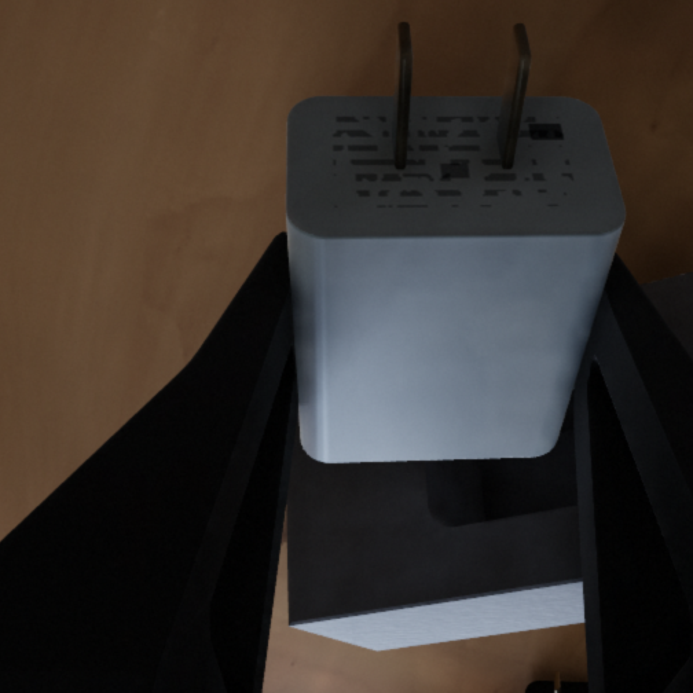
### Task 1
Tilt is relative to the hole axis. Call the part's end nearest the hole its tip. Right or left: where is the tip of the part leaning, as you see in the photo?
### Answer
left

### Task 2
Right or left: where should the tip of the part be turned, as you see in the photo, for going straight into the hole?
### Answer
right

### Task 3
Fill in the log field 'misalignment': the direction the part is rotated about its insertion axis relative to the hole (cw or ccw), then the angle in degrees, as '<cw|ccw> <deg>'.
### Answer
ccw 2

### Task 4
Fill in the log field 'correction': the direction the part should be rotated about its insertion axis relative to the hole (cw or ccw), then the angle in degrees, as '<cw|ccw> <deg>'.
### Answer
cw 2

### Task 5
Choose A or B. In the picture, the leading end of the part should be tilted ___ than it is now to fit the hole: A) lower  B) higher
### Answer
B

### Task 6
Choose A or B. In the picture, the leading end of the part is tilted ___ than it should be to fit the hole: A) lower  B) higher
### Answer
A

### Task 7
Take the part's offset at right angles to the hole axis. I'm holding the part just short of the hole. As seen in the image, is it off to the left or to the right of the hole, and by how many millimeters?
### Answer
To the left, 9.2 mm

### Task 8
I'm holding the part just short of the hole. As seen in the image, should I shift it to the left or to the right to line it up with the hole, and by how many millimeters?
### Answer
To the right, 9.2 mm

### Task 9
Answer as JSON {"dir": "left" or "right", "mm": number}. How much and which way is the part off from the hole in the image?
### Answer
{"dir": "left", "mm": 9.2}

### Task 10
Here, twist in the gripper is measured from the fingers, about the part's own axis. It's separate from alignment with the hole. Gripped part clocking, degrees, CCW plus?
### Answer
+5°
